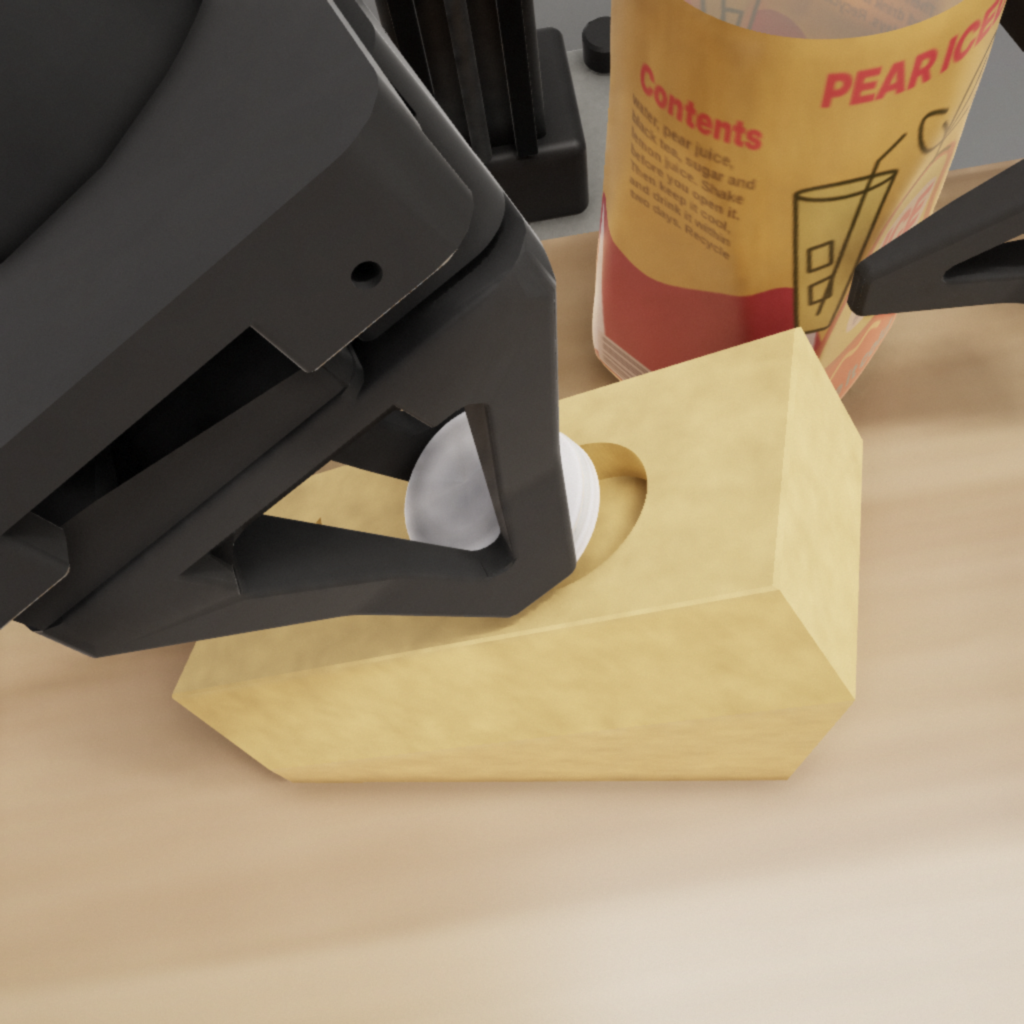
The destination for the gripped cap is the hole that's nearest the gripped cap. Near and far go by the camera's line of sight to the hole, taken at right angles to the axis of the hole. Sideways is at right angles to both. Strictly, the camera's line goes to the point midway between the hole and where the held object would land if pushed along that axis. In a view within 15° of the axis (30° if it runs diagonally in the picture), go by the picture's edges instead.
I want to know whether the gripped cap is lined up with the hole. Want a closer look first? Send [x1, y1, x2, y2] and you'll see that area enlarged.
[310, 370, 710, 770]
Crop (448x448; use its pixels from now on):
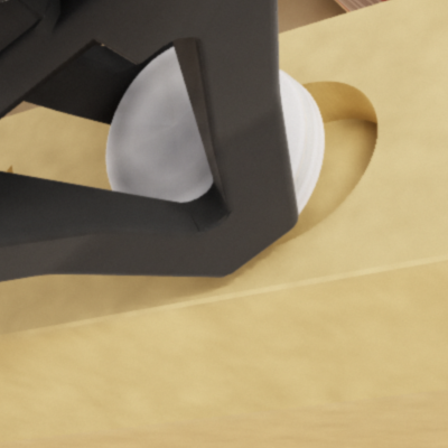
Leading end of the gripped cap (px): (242, 164)
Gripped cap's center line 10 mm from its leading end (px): (201, 140)
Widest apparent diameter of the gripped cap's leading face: 198 px
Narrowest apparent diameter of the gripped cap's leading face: 142 px
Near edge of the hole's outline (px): (327, 216)
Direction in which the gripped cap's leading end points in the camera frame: [0.61, 0.34, 0.71]
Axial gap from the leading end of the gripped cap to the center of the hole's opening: 7.1 mm
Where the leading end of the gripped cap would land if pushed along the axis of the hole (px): (266, 192)
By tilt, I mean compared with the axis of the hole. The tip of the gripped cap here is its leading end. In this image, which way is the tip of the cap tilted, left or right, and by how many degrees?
Right, 14 degrees
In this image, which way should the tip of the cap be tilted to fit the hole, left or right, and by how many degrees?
Left, 14 degrees
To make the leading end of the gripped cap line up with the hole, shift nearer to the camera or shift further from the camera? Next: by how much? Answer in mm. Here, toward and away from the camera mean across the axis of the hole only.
Further, 3.3 mm
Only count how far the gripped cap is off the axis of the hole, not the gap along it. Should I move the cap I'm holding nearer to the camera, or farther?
I should move it farther.
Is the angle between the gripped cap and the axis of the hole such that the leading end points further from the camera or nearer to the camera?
Further
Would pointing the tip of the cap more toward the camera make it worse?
No
